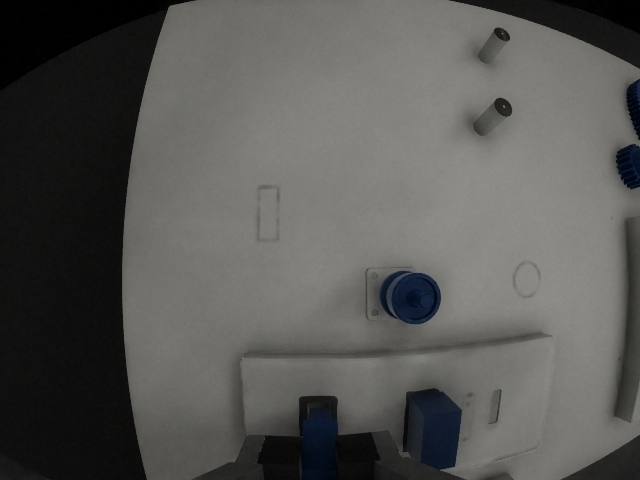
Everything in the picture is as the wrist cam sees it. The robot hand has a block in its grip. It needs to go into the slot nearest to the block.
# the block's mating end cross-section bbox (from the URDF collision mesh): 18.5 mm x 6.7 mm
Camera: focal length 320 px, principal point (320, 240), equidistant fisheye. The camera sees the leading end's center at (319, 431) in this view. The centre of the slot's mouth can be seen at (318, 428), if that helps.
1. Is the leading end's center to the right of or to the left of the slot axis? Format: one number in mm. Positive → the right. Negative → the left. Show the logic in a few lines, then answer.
Leading end at (319, 431), slot at (318, 428)
Gap along the axis ≈ 3.1 mm
Pushed straight in, it lands at (319, 427)
Its miss has a component of 1.2 px to the right
Scale that way ≈ 3.03 px/mm
Offset = 1.2 / 3.03 = 0.4 mm
Answer: 0.4
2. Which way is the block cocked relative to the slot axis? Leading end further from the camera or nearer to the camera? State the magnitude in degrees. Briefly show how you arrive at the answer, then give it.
If it were straight, the block would be seen about 28° from end-on
It's seen about 33° from end-on
Its back end leans 33 - 28 = 5° further from the camera, so its leading end points nearer to the camera
Answer: nearer, 5°
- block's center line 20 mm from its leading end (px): (319, 469)
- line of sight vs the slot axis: 28°
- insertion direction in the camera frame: [0.00, 0.10, 0.99]
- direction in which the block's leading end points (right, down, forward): [0.00, 0.02, 1.00]
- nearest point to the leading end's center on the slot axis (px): (318, 432)
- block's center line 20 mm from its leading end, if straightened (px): (319, 464)
